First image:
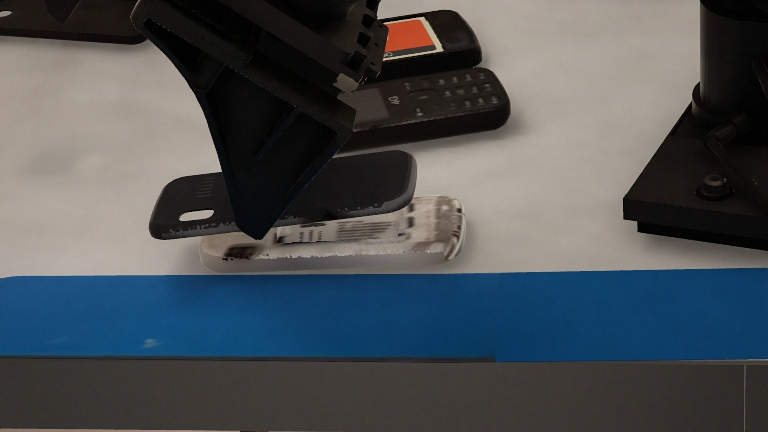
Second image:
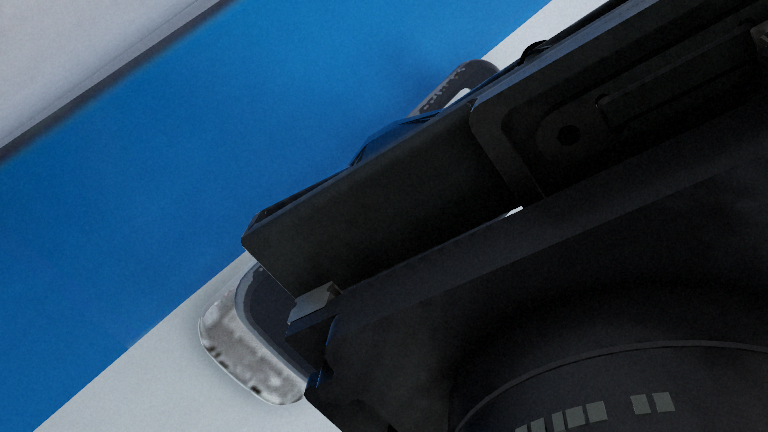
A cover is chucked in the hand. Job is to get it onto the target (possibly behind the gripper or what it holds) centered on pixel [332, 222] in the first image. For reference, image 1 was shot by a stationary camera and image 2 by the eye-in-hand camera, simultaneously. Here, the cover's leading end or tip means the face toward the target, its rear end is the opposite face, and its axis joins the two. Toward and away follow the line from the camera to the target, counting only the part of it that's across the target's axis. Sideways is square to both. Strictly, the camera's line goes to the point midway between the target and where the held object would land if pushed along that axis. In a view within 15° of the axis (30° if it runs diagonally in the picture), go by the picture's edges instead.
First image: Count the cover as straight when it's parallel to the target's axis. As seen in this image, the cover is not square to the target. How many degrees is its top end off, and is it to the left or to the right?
5 degrees, to the left

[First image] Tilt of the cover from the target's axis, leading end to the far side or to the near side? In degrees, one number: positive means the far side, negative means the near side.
-1

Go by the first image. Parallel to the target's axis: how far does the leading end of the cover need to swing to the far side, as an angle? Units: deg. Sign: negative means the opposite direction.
1

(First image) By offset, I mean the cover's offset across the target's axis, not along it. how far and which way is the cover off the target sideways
20.0 mm left

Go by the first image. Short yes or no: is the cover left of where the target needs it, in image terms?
Yes

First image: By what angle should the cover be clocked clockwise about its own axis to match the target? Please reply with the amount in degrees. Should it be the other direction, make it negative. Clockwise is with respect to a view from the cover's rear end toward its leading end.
0

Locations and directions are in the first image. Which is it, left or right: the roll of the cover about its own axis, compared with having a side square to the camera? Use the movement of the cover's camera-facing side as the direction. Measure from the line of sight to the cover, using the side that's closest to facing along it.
Left

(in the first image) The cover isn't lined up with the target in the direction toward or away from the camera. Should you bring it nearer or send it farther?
Farther

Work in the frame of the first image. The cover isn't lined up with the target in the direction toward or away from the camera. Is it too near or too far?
Too near
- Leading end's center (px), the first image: [284, 198]
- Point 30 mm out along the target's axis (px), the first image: [325, 164]
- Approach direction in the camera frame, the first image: [0.09, 0.88, 0.47]
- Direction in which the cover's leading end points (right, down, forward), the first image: [0.17, 0.87, 0.46]
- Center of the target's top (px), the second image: [361, 262]
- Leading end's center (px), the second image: [406, 220]
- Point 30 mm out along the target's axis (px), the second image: [395, 287]
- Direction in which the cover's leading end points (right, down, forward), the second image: [-0.46, -0.13, 0.88]
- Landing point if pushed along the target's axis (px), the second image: [385, 211]
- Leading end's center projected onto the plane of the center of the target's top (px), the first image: [288, 233]

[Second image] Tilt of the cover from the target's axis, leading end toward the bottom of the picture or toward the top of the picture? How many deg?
Down, 5 deg

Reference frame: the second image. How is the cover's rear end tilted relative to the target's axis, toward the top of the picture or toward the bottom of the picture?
Up
